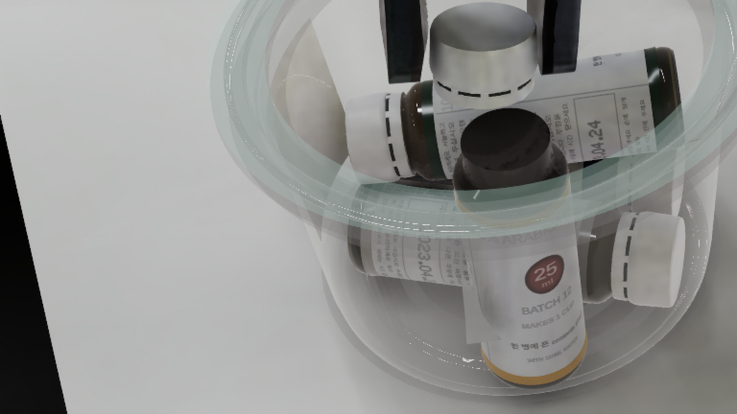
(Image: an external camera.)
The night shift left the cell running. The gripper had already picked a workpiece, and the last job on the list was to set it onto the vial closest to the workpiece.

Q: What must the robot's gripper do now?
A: Swing the workpiece's upper end 7 degrees left and 11 degrees toward the camera, pivoting on its leading end. Shift the workpiece 2.6 mm right and 11.8 mm toward the camera. Then guide it straight on.
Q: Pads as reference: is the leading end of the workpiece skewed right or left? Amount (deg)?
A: Left, 1 degree
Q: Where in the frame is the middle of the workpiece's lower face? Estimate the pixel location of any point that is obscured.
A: [483, 83]
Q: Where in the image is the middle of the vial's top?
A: [505, 138]
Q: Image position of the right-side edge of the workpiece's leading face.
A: [534, 81]
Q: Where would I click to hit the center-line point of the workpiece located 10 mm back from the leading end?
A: [483, 40]
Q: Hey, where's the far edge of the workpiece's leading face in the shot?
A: [479, 58]
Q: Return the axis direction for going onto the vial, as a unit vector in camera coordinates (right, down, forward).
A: [0.16, 0.68, 0.71]
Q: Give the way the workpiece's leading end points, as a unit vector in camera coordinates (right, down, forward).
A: [0.05, 0.82, 0.57]
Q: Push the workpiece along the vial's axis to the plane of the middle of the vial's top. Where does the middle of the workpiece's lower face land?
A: [486, 101]
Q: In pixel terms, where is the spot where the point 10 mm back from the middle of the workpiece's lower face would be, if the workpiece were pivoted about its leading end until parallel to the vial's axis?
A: [478, 46]
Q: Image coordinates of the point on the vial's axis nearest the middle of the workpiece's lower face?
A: [502, 120]
